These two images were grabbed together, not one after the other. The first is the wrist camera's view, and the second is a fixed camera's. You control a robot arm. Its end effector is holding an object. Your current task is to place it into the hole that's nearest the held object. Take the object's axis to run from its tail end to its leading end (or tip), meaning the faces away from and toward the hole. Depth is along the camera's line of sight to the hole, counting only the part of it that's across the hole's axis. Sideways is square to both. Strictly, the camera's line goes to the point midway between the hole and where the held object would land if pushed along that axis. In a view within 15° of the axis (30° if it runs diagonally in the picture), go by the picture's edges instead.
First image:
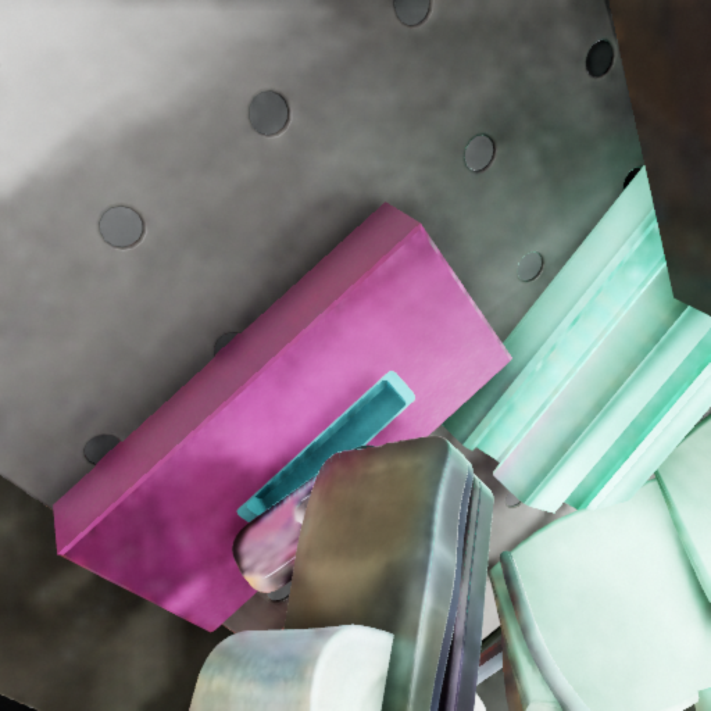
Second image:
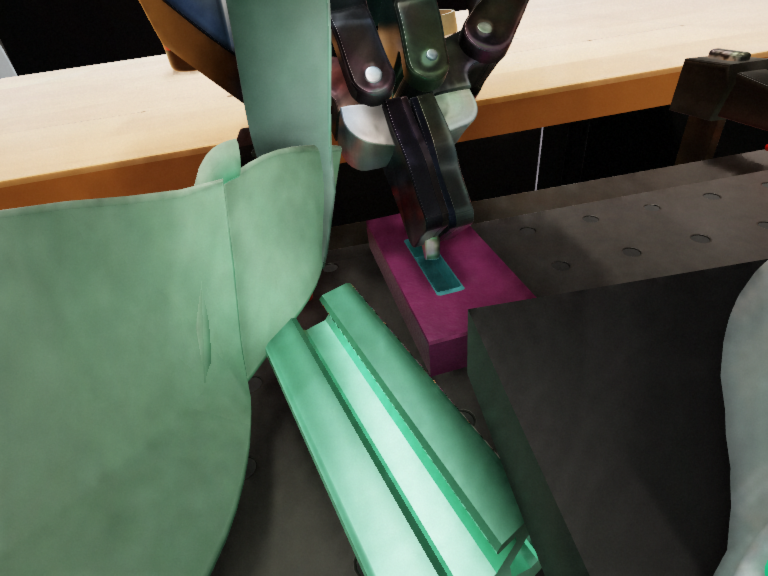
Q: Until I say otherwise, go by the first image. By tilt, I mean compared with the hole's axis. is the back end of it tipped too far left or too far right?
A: right
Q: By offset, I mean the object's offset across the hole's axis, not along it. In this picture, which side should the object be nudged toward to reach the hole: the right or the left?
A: It should be nudged toward the right.
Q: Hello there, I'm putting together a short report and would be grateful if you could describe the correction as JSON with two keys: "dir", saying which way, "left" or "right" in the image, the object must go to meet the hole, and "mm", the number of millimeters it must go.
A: {"dir": "right", "mm": 6.6}
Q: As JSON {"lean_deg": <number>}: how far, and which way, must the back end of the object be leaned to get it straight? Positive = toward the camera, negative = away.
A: {"lean_deg": -2}
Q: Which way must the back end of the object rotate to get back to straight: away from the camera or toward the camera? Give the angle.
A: Away from the camera, 2°
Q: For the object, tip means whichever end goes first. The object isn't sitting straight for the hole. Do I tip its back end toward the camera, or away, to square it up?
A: Away
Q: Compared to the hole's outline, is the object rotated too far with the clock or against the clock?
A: with
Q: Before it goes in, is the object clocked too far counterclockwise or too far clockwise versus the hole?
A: clockwise
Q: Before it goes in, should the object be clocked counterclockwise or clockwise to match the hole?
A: counterclockwise
